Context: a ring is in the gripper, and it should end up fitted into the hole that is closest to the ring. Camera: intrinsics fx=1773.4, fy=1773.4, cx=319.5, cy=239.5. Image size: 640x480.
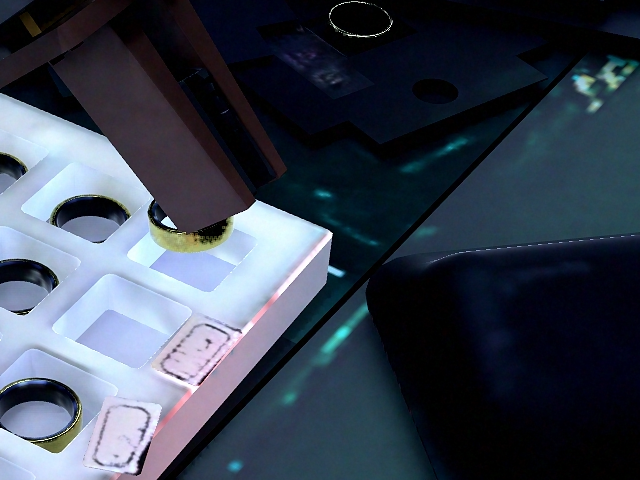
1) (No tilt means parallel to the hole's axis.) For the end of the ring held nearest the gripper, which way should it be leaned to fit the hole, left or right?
right
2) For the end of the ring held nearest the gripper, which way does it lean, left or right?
left
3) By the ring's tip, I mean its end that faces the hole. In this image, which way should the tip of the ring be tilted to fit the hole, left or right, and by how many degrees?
Left, 8 degrees
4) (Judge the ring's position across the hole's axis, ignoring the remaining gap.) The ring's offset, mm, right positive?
-1 mm
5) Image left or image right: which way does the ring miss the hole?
Image left
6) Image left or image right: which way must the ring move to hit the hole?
Image right
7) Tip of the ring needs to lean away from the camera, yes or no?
Yes
